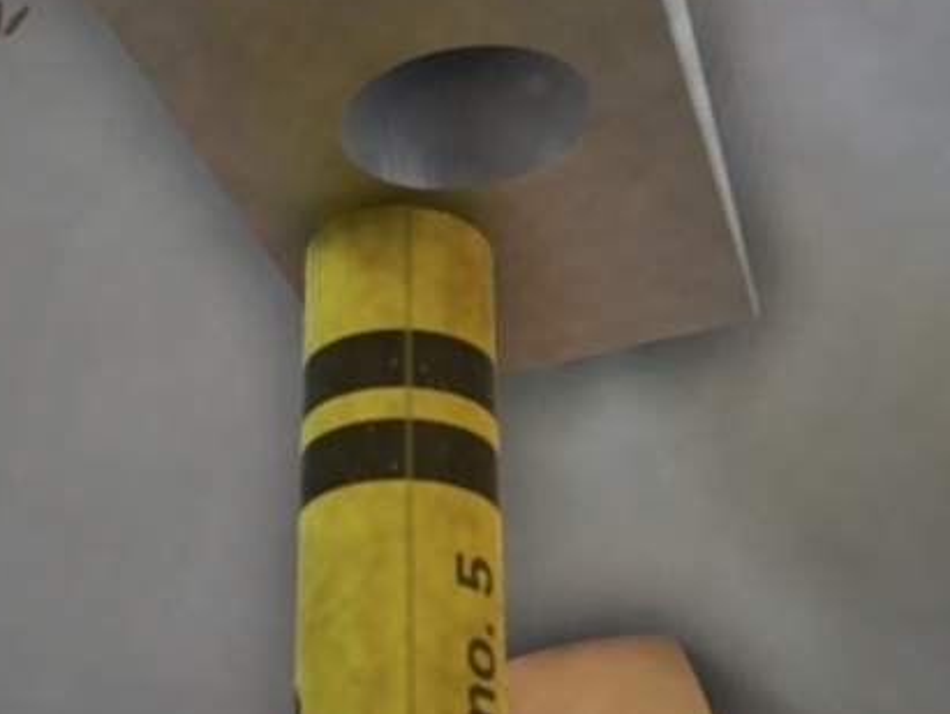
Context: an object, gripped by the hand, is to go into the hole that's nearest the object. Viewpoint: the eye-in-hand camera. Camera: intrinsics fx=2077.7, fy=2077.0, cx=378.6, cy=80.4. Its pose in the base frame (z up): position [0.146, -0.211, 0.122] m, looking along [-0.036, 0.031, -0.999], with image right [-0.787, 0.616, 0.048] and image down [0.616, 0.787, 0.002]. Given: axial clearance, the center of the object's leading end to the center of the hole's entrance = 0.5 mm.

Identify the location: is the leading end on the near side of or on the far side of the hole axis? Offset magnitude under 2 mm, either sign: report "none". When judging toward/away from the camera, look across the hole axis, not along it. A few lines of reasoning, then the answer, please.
Leading end at x=399, y=249, hole at x=466, y=121
Gap along the axis ≈ 0.5 mm
Pushed straight in, it lands at x=397, y=240
Its miss has a component of 108.2 px to the far side
Scale that way ≈ 12.28 px/mm
Offset = 108.2 / 12.28 = 8.8 mm
Answer: Far side
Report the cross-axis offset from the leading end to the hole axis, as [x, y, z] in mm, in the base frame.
[-5.2, -2.8, 7.4]
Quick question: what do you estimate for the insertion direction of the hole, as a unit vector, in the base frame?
[-0.44, -0.69, -0.57]
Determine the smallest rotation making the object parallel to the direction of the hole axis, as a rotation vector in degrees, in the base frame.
[-2, -3, 5]
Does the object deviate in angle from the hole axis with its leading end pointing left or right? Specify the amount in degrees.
Right, 6°
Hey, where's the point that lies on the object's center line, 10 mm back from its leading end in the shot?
x=399, y=458
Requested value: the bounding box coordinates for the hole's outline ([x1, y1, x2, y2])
[339, 45, 594, 189]
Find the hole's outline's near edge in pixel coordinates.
x=458, y=47
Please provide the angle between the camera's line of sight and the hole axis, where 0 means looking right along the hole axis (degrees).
57°
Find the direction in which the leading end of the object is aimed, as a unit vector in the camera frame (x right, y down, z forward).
[0.00, -0.82, 0.57]
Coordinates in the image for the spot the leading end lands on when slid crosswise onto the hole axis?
x=468, y=131
